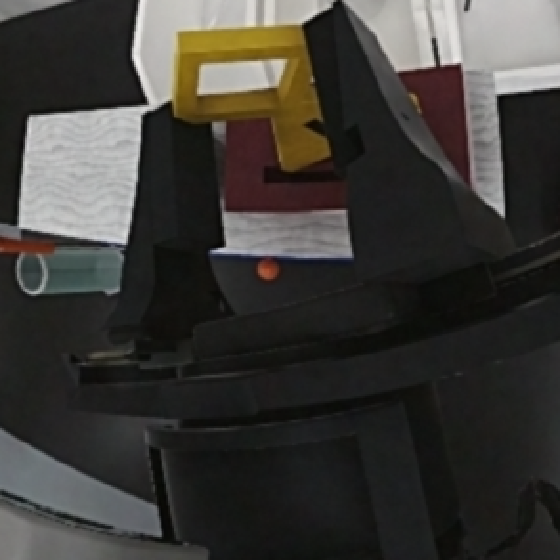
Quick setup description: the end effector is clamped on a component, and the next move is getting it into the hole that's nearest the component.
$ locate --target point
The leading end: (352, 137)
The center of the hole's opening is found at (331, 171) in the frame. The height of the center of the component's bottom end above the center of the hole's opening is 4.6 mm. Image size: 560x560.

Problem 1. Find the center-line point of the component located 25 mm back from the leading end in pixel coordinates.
(322, 121)

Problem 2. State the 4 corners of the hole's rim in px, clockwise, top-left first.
(263, 166), (406, 156), (407, 176), (262, 183)

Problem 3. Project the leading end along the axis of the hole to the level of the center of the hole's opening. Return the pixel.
(355, 139)

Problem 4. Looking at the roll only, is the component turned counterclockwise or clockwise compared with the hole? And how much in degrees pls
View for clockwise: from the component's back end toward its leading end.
Counterclockwise, 17°

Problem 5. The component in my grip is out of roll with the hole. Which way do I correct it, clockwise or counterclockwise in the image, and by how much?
Clockwise, by 17°.

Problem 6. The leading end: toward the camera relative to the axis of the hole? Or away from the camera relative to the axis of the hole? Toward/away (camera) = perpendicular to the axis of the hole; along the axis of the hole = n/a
Toward

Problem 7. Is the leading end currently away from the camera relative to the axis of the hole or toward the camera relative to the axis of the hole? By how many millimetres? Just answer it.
Toward, 4.3 mm

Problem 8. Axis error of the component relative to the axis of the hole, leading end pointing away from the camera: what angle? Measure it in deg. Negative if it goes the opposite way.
-10

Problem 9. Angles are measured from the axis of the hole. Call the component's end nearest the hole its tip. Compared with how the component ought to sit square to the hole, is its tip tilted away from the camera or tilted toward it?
Toward it
